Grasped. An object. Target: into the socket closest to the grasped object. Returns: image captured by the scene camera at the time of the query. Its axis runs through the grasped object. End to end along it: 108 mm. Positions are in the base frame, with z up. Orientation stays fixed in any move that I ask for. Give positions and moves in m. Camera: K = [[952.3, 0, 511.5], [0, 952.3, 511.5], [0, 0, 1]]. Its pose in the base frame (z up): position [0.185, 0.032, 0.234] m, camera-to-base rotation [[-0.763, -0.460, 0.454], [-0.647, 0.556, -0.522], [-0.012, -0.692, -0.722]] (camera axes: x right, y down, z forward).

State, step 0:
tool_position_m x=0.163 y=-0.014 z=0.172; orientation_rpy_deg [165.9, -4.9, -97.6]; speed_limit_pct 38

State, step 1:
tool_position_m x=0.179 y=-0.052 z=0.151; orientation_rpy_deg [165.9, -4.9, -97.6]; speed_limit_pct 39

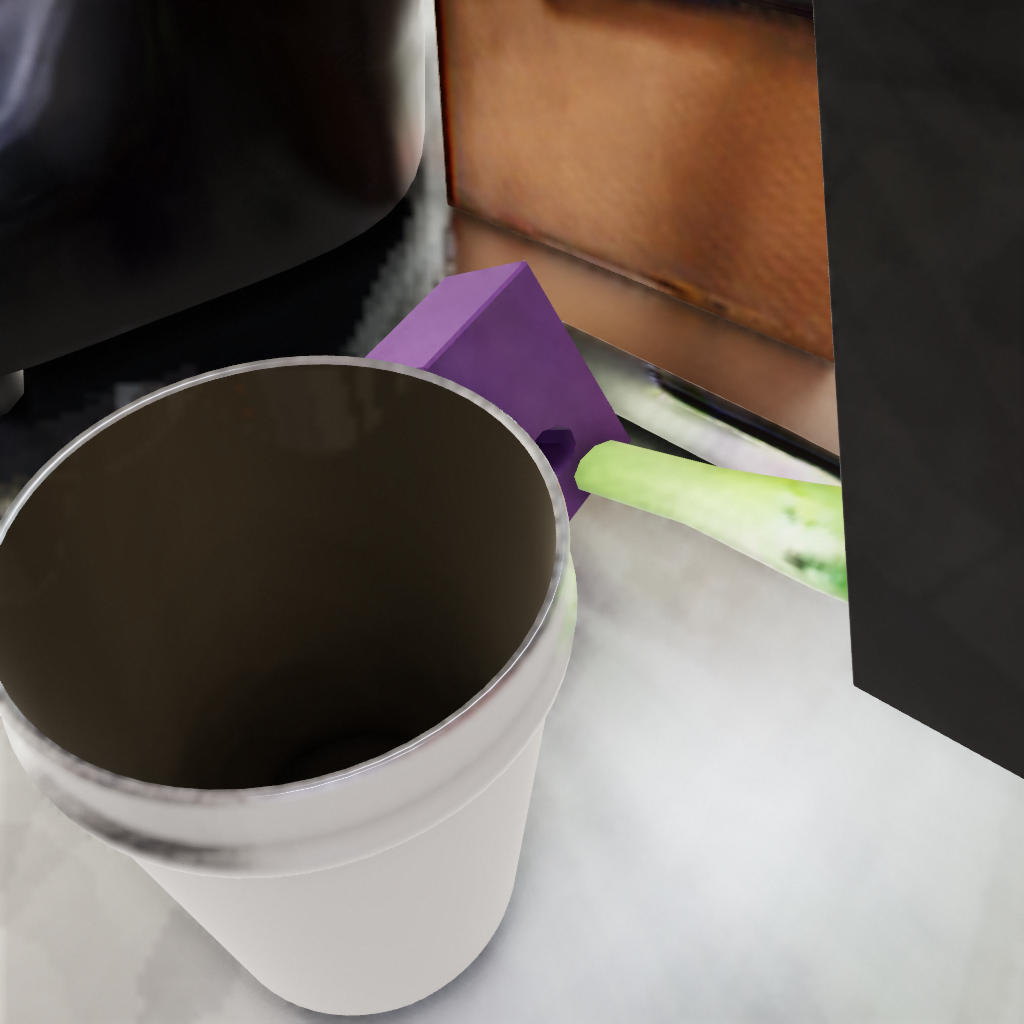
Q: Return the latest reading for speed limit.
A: 39%
